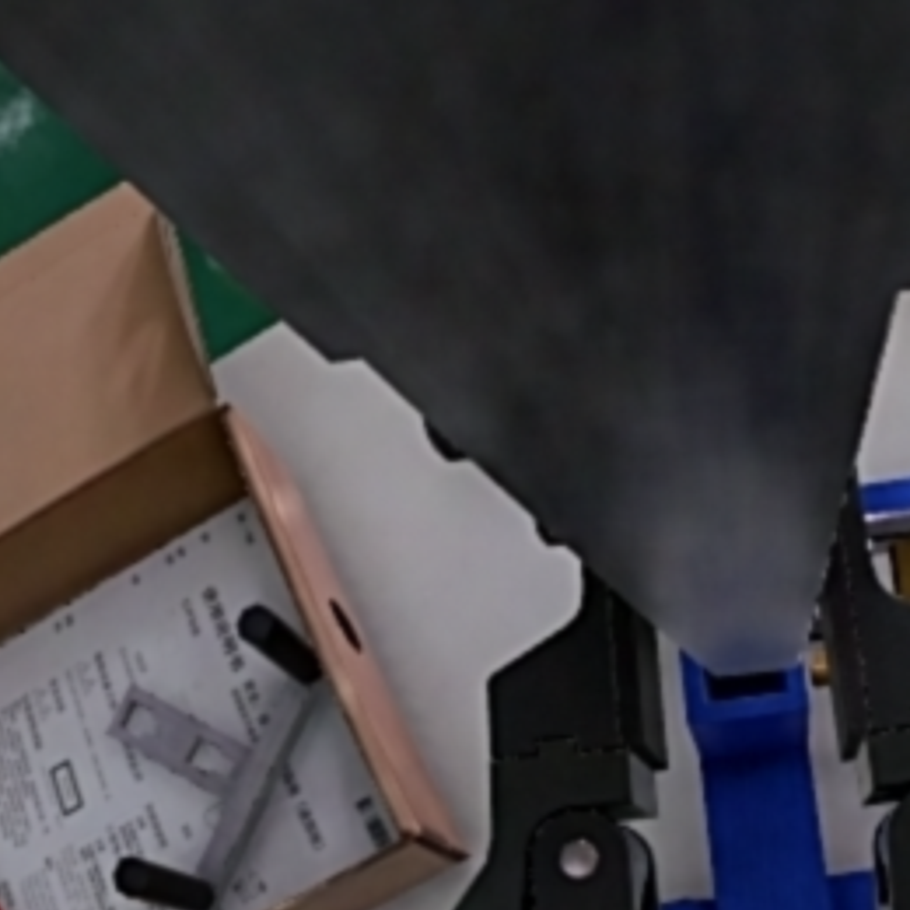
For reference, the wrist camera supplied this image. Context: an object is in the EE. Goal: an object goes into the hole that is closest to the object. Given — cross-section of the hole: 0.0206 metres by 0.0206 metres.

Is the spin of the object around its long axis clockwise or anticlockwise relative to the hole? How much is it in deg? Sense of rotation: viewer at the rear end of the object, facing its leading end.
Clockwise, 1°
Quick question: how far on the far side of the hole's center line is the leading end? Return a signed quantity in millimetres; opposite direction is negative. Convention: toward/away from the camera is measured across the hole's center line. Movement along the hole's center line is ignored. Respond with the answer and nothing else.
-5
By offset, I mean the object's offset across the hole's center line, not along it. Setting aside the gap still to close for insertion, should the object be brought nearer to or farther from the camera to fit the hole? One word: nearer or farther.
farther
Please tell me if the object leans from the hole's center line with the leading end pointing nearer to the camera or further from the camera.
Further
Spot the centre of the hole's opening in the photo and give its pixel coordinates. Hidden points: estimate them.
(741, 659)
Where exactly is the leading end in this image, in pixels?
(751, 630)
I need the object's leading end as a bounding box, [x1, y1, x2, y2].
[704, 583, 799, 677]
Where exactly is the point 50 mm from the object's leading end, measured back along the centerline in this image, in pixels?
(744, 605)
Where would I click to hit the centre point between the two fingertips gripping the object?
(715, 444)
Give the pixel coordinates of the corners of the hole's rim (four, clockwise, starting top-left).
(696, 626), (776, 616), (786, 692), (705, 702)
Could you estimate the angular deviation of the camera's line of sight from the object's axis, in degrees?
6°
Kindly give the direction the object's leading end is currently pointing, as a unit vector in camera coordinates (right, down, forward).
[0.08, 0.26, 0.96]
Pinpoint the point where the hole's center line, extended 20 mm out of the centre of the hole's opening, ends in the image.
(737, 634)
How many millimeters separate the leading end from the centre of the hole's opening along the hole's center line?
Hard to tell from this far: probably 10 to 40 mm. A closer look would settle it.
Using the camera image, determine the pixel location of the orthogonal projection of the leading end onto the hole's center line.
(734, 612)
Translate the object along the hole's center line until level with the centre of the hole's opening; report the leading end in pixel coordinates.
(756, 675)
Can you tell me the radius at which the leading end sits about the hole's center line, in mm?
6 mm
